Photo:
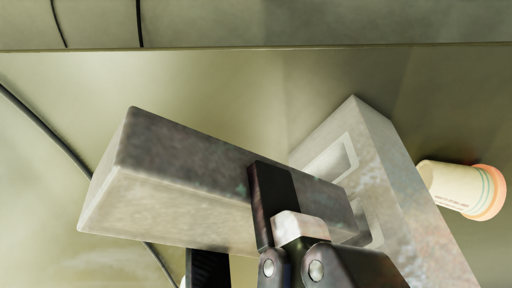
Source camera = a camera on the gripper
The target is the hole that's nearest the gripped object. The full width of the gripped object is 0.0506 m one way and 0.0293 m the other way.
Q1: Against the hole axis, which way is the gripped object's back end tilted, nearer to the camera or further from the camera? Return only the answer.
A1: nearer

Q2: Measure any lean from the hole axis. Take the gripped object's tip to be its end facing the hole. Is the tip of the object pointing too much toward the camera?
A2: No

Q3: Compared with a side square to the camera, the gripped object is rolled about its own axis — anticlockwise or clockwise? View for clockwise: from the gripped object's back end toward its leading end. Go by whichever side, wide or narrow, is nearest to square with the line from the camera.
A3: anticlockwise

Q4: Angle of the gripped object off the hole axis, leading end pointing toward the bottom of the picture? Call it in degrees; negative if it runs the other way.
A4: -7.0

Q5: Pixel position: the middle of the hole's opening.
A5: (333, 236)

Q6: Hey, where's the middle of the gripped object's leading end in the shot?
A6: (320, 226)

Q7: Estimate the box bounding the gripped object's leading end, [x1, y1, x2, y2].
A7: [289, 186, 362, 265]

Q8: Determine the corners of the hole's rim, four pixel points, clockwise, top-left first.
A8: (304, 232), (359, 195), (373, 241), (308, 276)

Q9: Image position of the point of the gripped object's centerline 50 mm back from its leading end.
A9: (256, 210)

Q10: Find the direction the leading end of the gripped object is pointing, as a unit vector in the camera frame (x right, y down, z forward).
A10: [0.79, 0.33, 0.52]

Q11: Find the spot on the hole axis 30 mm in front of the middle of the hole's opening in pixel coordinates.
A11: (296, 219)

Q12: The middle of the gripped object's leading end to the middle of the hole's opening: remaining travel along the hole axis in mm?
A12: 11.7 mm

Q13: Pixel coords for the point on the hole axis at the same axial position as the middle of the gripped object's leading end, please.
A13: (319, 230)

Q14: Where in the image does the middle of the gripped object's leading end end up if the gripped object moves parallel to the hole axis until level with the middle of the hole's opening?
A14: (334, 233)
